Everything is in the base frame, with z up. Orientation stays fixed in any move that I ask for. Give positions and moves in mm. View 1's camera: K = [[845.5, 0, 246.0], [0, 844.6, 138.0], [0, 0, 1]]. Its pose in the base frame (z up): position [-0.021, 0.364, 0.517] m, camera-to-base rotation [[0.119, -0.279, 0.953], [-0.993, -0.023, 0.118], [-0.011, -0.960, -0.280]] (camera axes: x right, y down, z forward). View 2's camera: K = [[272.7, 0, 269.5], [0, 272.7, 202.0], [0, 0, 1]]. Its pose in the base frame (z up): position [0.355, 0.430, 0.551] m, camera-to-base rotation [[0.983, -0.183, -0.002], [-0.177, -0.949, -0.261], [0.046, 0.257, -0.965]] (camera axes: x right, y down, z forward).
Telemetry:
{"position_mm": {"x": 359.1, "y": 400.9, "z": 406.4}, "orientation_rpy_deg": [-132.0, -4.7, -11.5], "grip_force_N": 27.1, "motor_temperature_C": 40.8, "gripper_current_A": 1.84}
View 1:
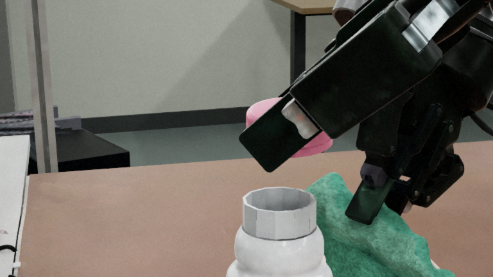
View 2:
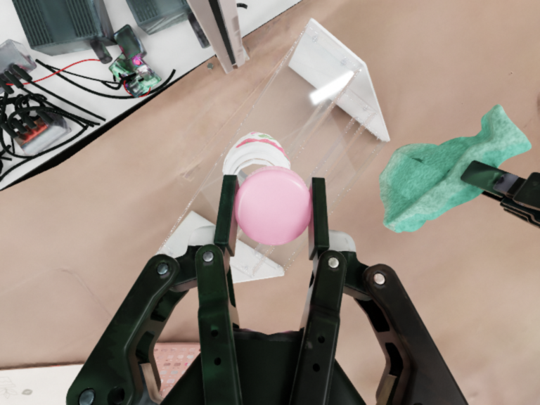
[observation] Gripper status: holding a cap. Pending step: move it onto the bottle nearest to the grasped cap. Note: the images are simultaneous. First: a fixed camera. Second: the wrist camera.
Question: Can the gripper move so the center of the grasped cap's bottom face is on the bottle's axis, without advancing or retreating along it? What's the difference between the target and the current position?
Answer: {"x": -8.6, "y": 4.1, "z": 0.0}
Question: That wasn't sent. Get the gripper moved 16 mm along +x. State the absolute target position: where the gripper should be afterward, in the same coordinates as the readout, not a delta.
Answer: {"x": 375.1, "y": 400.9, "z": 406.4}
